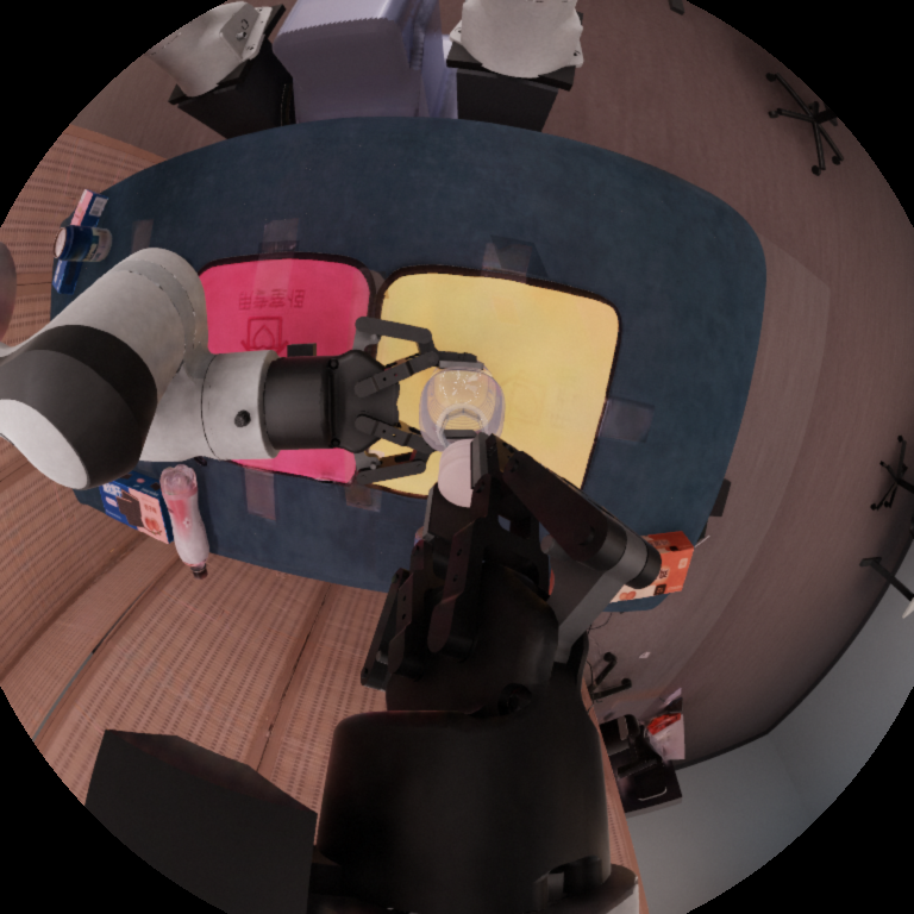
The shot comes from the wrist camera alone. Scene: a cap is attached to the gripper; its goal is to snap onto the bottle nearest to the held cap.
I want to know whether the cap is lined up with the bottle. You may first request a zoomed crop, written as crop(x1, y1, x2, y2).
crop(410, 380, 530, 500)
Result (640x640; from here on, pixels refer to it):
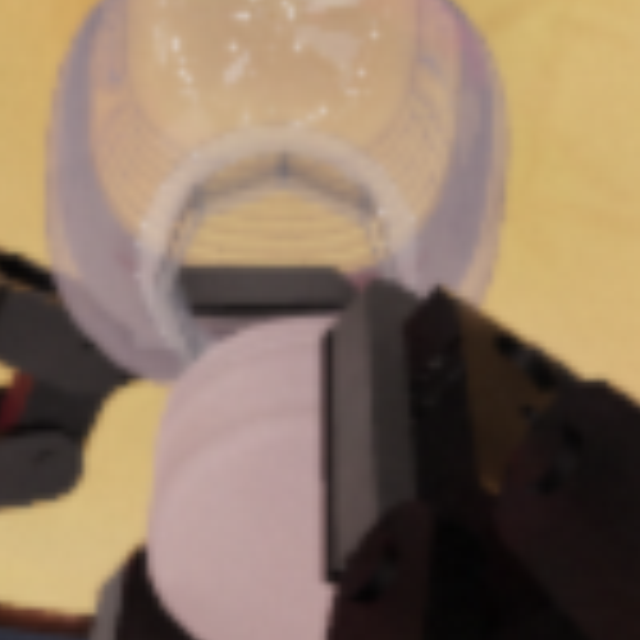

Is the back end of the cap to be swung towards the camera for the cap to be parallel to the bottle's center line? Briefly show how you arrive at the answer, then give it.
Leading end at (319, 450)
10 mm back along its center line: (318, 514)
If it were straight, that would be at (321, 489)
The difference has a component of 26.2 px away from the camera
At about 9.77 px/mm, that's 26.2 / 9.77 = 2.7 mm
Its back end leans asin(2.7 / 10) = 16° that way, so its leading end points towards the camera
Final answer: Yes

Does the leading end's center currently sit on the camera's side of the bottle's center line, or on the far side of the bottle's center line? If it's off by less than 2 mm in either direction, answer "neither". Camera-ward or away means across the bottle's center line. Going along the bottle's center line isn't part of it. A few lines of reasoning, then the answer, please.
Leading end at (319, 450), bottle at (279, 299)
Gap along the axis ≈ 18.2 mm
Pushed straight on, it lands at (316, 389)
Its miss has a component of 91.1 px away from the camera
Scale that way ≈ 8.87 px/mm
Offset = 91.1 / 8.87 = 10.3 mm
Final answer: Far side

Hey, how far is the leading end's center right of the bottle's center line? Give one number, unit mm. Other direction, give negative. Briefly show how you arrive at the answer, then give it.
Leading end at (319, 450), bottle at (279, 299)
Gap along the axis ≈ 18.2 mm
Pushed straight on, it lands at (316, 389)
Its miss has a component of 35.1 px right
Scale that way ≈ 9.43 px/mm
Offset = 35.1 / 9.43 = 3.7 mm
Final answer: 3.7
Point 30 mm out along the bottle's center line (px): (278, 393)
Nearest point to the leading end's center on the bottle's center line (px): (278, 353)
